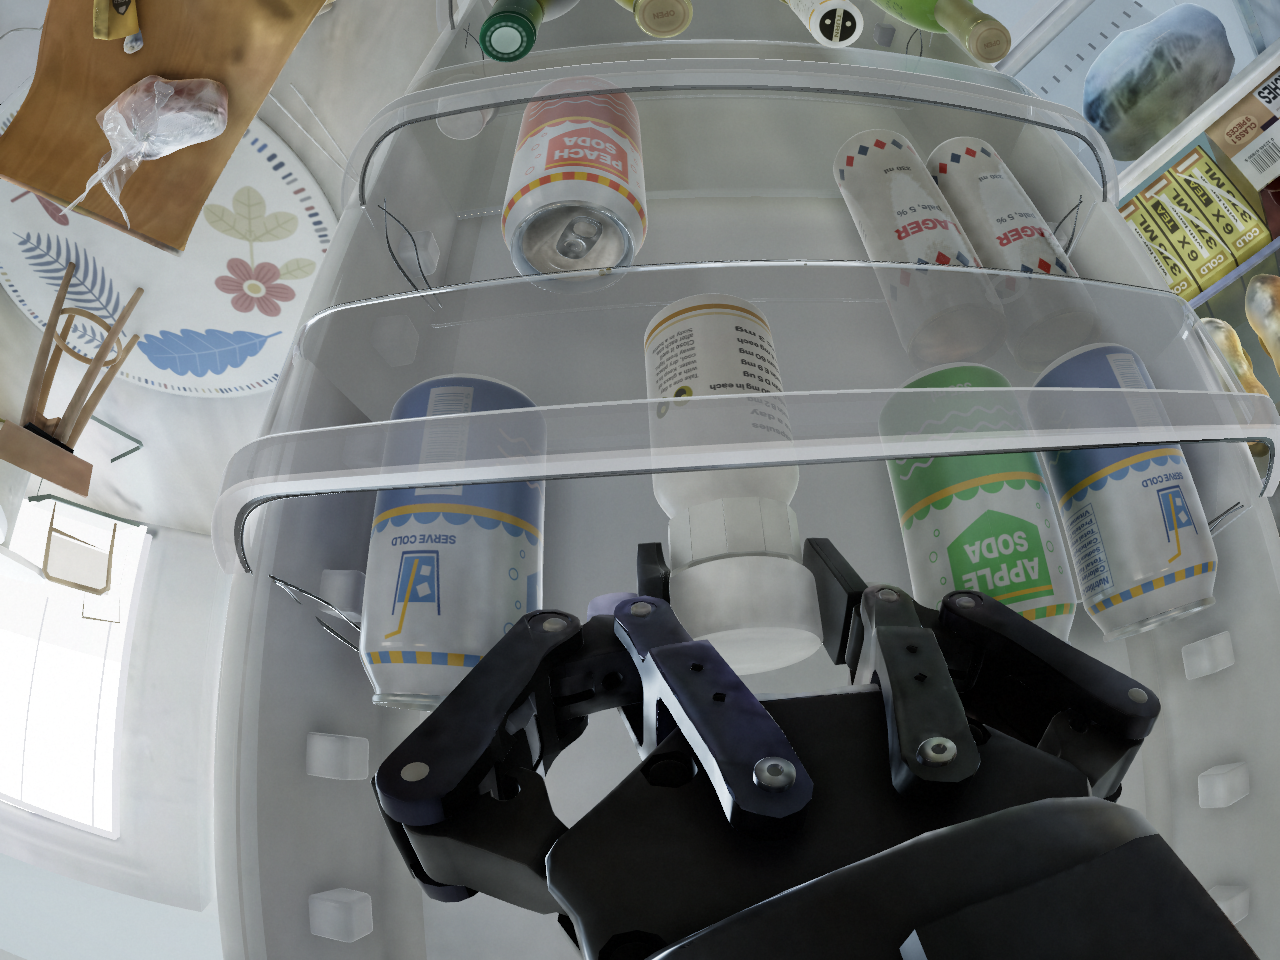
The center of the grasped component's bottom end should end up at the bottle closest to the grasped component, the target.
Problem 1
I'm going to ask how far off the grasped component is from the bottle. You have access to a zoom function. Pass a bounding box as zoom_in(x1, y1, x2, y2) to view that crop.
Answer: zoom_in(600, 470, 870, 740)
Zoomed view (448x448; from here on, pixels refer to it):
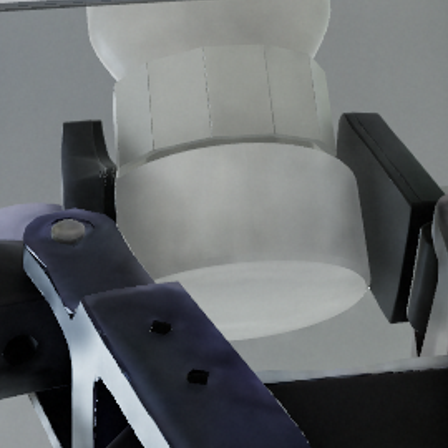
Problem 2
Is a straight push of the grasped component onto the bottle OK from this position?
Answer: No. Tilt the grasped component's tail end 10 degrees further from the camera, pivoting on its leading end. Shift the grasped component 0.6 mm further from the camera. Then slide it straight on.
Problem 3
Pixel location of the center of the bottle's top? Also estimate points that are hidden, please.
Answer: (226, 170)
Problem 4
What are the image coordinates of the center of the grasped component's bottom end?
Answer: (227, 202)
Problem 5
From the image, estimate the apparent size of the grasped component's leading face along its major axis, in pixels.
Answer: 260 px
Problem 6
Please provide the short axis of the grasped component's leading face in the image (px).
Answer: 104 px
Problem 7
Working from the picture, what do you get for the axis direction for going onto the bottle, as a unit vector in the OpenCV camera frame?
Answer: [-0.04, -0.90, 0.42]
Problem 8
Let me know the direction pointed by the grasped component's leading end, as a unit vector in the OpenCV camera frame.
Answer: [-0.02, -0.82, 0.57]
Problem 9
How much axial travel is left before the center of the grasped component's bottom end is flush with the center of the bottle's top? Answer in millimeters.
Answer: 5.7 mm
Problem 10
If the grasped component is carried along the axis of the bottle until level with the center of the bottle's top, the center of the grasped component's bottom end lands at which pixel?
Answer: (224, 169)
